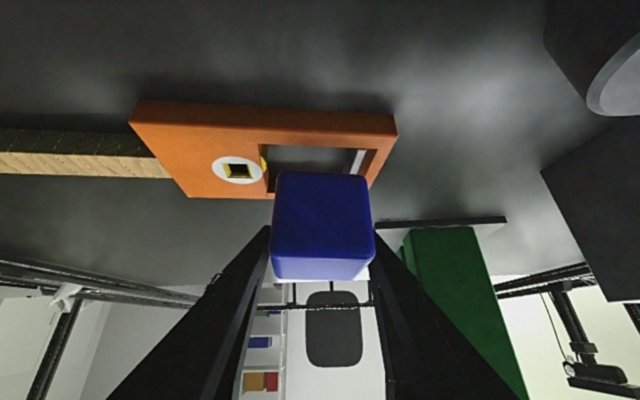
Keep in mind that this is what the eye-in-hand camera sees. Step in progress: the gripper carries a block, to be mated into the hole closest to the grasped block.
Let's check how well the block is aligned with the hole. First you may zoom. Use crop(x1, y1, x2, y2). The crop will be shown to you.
crop(270, 80, 490, 300)
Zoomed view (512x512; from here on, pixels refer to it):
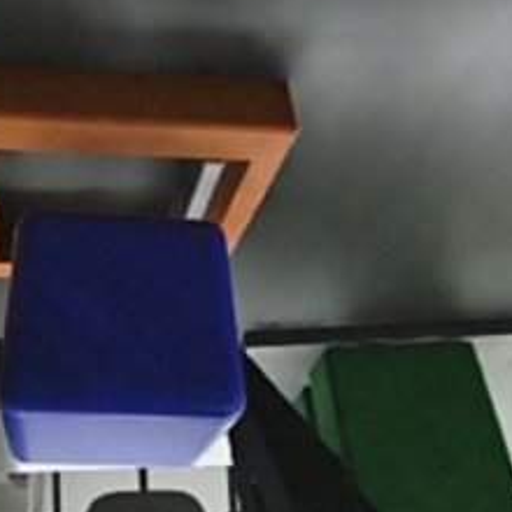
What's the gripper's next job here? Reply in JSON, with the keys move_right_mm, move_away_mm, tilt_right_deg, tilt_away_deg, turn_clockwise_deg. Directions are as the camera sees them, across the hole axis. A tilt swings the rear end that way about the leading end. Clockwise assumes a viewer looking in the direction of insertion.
{"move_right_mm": -2.3, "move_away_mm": 0.0, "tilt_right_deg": 1, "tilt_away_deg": 4, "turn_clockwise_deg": 0}
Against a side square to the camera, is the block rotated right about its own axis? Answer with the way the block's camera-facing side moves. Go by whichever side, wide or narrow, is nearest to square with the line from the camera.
Yes
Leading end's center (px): (115, 261)
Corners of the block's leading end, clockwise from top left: (22, 201), (223, 214), (184, 306), (28, 298)
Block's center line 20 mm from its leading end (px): (114, 343)
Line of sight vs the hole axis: 57°
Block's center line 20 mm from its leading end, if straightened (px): (117, 346)
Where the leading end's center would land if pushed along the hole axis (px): (113, 218)
